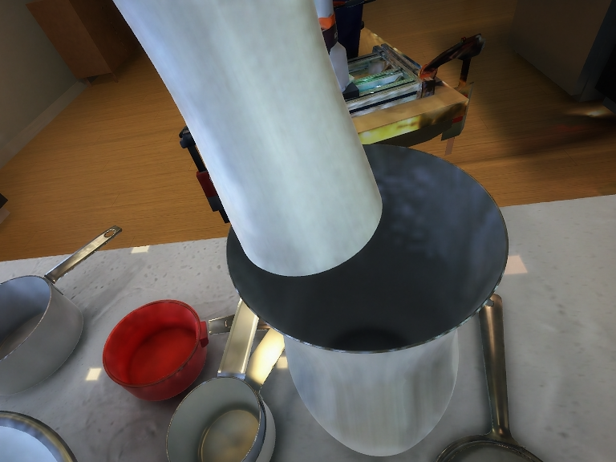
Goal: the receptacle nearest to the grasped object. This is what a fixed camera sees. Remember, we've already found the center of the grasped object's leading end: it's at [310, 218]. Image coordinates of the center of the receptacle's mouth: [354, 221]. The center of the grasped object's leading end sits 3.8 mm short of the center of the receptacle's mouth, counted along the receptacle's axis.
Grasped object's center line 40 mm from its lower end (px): [256, 90]
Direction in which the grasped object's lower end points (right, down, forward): [0.29, 0.64, 0.71]
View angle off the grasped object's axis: 46.4°
